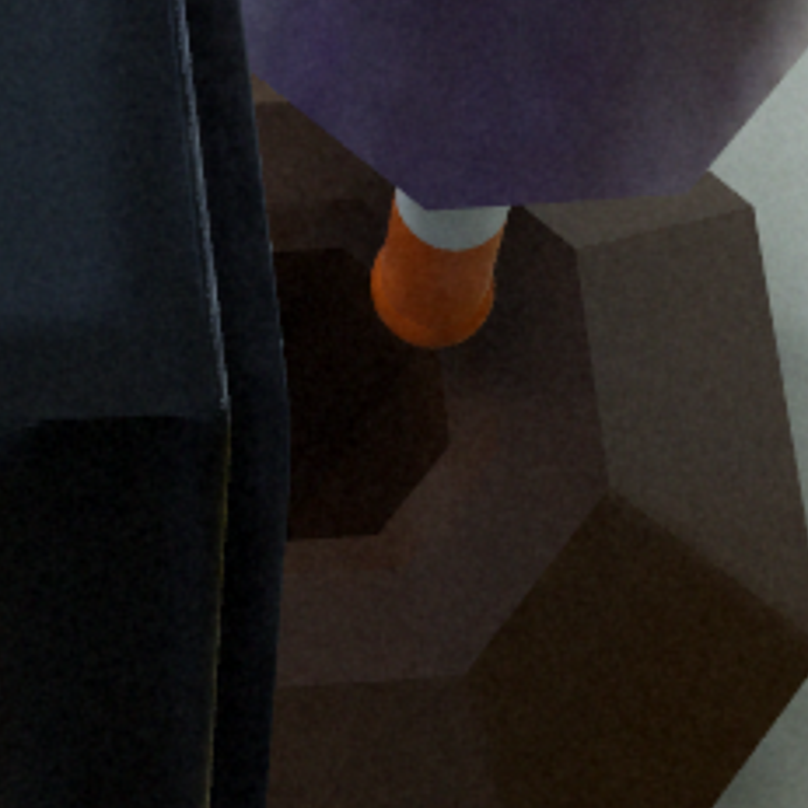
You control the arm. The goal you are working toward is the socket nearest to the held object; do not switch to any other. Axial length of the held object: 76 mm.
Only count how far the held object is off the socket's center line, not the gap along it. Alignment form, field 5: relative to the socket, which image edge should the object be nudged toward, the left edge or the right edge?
Left edge
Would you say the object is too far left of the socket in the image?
No
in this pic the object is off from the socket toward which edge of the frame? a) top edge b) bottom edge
a
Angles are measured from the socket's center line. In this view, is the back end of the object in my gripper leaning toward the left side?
Yes
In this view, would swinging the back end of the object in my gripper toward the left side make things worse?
Yes
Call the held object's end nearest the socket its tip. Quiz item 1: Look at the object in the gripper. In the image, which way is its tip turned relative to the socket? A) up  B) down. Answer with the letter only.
B
